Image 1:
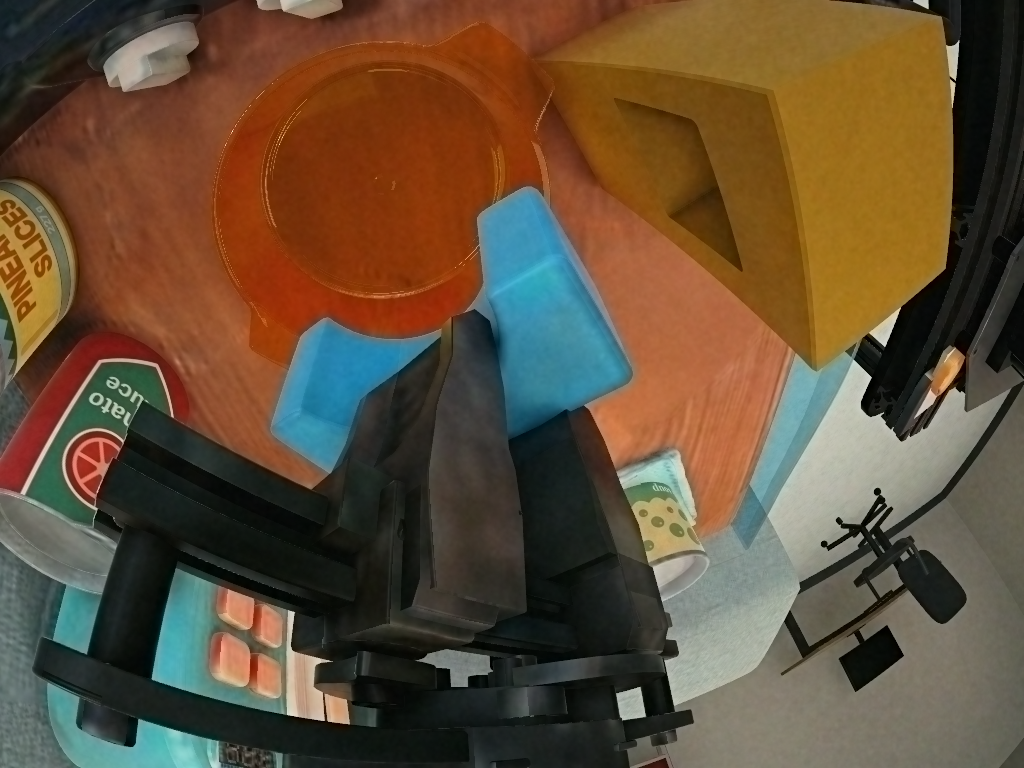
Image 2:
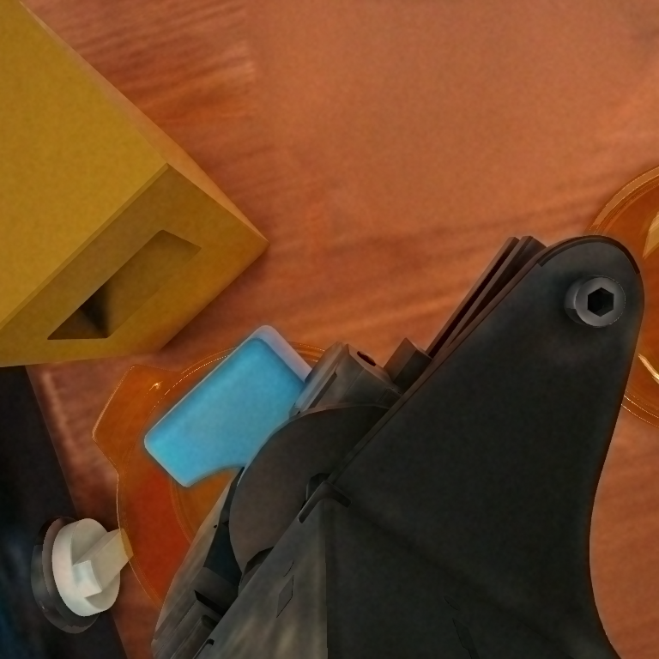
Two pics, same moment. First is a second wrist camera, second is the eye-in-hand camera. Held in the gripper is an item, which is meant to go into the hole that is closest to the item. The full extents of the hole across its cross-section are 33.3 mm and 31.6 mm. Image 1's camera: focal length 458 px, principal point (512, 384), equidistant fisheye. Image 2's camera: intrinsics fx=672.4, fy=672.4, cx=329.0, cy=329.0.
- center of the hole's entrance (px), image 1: (678, 178)
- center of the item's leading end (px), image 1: (585, 276)
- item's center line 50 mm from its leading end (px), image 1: (375, 392)
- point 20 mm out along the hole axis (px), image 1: (597, 227)
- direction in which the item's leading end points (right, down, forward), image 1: [0.85, -0.43, -0.30]
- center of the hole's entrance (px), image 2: (131, 289)
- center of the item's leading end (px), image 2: (208, 375)
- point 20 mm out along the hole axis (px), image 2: (189, 354)
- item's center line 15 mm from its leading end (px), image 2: (256, 426)
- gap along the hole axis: 27.6 mm
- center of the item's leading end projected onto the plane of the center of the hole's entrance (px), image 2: (122, 280)
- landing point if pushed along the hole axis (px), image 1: (706, 201)

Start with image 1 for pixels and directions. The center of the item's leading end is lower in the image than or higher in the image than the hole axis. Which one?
lower

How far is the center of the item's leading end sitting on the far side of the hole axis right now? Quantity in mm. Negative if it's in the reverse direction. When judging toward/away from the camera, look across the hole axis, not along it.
-6.6

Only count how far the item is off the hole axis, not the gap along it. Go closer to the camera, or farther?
Farther.

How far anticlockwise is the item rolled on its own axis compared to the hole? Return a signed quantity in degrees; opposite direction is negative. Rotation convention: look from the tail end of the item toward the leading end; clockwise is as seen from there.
0

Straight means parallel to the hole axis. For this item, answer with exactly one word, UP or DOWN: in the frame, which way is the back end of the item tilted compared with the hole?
UP

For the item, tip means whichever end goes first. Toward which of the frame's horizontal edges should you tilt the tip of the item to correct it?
Toward the top edge

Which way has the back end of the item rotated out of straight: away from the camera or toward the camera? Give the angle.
Away from the camera, 7°
